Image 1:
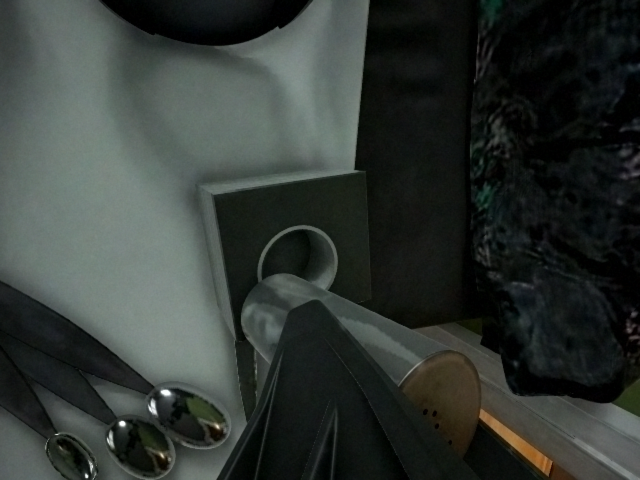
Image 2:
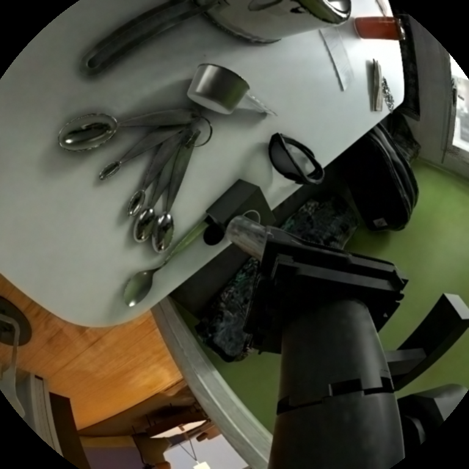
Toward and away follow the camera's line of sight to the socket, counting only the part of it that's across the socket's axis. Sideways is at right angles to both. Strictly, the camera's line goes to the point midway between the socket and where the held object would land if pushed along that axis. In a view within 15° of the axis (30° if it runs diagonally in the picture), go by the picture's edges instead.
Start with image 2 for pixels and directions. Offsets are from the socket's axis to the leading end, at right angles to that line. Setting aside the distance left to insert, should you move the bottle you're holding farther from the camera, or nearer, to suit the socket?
Farther
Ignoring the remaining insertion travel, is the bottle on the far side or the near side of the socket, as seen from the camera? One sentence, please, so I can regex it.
It is on the near side.
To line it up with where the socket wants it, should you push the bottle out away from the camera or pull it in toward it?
Push out
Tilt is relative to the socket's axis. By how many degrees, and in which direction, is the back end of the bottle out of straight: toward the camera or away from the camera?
5°, away from the camera
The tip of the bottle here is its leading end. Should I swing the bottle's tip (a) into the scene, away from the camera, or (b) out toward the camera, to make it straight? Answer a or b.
a
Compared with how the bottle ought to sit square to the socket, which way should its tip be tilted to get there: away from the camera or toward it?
Away from the camera
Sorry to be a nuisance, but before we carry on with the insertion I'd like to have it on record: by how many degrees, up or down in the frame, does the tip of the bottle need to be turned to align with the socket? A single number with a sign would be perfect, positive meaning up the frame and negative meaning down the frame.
+3°
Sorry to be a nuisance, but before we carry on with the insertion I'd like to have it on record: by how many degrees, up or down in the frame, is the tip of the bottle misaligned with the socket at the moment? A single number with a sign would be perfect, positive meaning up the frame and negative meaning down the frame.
-3°
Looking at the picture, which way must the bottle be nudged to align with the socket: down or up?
Up
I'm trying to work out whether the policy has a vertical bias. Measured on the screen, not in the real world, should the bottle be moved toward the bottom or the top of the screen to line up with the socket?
Top
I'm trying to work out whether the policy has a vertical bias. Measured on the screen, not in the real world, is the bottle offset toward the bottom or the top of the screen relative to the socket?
Bottom
